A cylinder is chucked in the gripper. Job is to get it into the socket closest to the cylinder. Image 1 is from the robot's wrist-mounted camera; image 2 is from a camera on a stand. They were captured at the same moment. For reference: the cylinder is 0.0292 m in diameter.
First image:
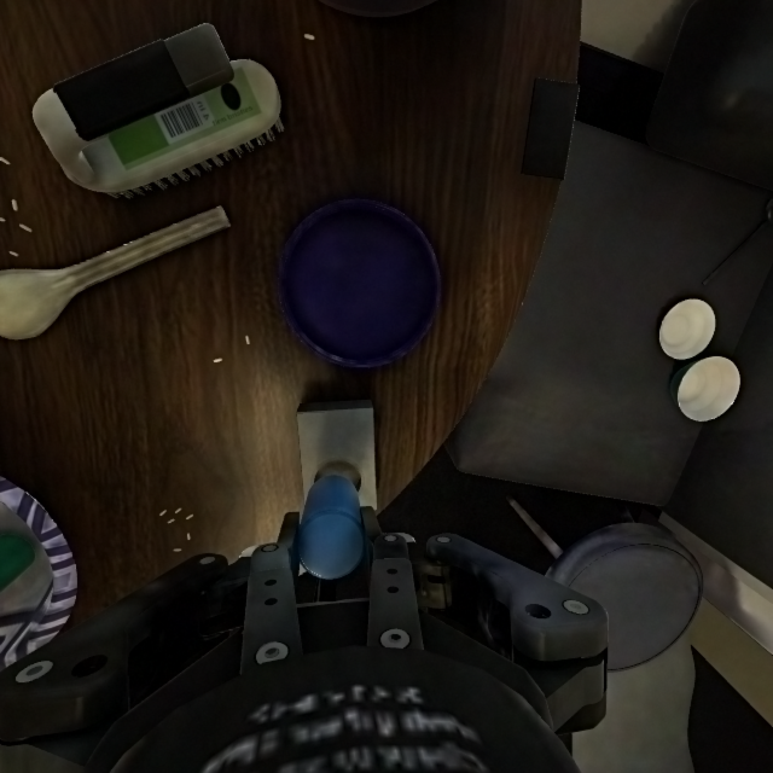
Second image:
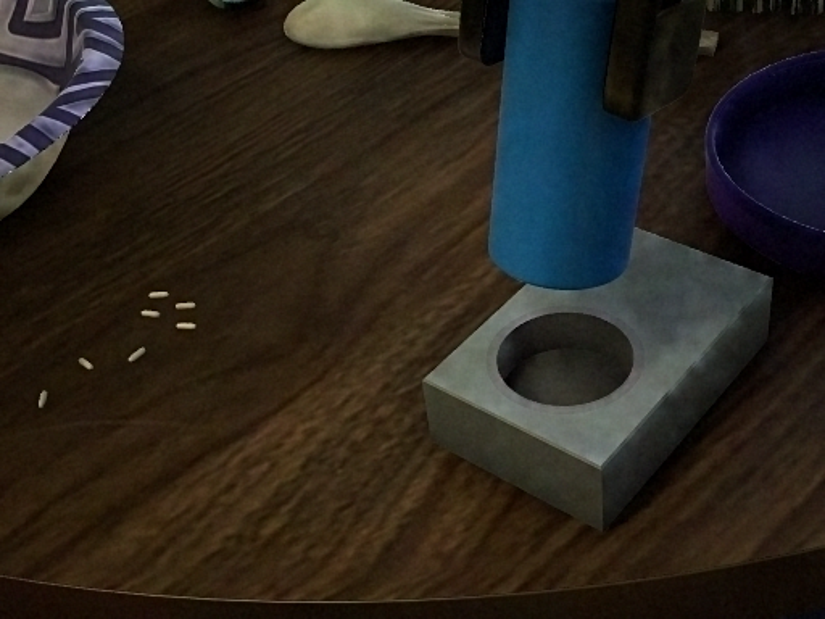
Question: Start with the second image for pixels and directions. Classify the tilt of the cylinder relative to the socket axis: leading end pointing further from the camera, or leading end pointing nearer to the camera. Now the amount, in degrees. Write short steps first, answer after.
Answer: If it were straight, the cylinder would be seen about 51° from end-on
It's seen about 61° from end-on
Its back end leans 61 - 51 = 10° further from the camera, so its leading end points nearer to the camera
=> 10° nearer
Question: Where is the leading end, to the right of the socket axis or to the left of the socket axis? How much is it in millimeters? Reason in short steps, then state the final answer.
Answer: Leading end at (557, 256), socket at (564, 357)
Gap along the axis ≈ 25.7 mm
Pushed straight in, it lands at (562, 346)
Its miss has a component of 1.8 px to the left
Scale that way ≈ 4.57 px/mm
Offset = 1.8 / 4.57 = 0.4 mm
=> 0.4 mm left
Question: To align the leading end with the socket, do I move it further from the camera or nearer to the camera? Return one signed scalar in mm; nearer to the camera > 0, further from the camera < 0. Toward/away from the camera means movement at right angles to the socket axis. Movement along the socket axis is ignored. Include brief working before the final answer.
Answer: The second image: leading end at (557, 256), socket at (564, 357)
The first image: leading end at (332, 499), socket at (337, 482)
Let g be the gap along the axis, d the offset away from the second image's camera, and s the offset to the right in the second image
s ≈ -0.4 mm
In the second image it looks 21.1 mm out along the axis: 0.73 g + 0.69 d = 21.1
In the first image it looks 9.8 mm out along the axis: 0.46 g - 0.67 d - 0.58 s = 9.8
Solving: g = 25.7 mm, d = 3.4 mm
=> 3.4
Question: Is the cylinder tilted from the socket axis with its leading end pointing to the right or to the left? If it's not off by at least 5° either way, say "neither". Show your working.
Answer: Leading end at (557, 256)
50 mm back along its center line: (585, 23)
If it were straight, that would be at (546, 41)
The difference has a component of 40.5 px to the right
At about 5.47 px/mm, that's 40.5 / 5.47 = 7.4 mm
Its back end leans asin(7.4 / 50) = 9° that way, so its leading end points to the left
=> Left
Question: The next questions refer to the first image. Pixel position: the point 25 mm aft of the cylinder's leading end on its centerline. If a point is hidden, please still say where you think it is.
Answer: (332, 515)
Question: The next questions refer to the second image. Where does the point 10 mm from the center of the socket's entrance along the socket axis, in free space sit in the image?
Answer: (563, 323)
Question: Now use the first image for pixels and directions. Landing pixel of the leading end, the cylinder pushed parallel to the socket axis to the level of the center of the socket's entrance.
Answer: (333, 478)
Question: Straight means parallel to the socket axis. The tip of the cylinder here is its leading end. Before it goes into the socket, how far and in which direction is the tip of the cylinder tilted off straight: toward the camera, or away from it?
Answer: 12° away from the camera
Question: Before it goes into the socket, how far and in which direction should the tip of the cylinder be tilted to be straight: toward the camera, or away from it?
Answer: 12° toward the camera
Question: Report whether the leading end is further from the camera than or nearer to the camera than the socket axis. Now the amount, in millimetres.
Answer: 2.3 mm nearer
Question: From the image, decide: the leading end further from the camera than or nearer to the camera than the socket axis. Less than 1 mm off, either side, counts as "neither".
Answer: Nearer
